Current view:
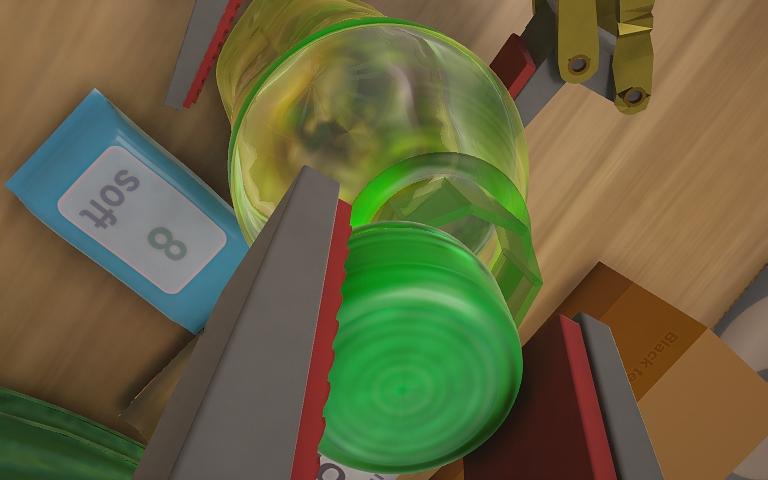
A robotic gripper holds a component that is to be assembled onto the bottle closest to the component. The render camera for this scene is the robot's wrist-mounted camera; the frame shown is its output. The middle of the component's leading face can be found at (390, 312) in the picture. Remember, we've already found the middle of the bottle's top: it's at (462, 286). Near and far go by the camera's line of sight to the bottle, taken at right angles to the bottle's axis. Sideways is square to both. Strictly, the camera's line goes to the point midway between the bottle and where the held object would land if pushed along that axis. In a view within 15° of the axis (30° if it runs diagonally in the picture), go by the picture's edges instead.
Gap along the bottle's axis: 3.0 mm
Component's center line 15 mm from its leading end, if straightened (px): (417, 368)
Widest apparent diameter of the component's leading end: 205 px
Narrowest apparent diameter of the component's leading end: 173 px
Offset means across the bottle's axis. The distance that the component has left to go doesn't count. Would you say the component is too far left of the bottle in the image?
Yes
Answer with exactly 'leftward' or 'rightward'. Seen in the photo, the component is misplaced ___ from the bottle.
leftward
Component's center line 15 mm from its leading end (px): (401, 379)
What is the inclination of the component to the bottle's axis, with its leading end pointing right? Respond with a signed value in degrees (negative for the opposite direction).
9
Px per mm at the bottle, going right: 7.0
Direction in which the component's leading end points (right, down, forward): [-0.07, -0.44, 0.89]
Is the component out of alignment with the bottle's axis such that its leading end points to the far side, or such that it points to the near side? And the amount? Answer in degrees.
Near side, 1°
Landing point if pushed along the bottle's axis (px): (386, 303)
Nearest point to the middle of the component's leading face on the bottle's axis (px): (469, 294)
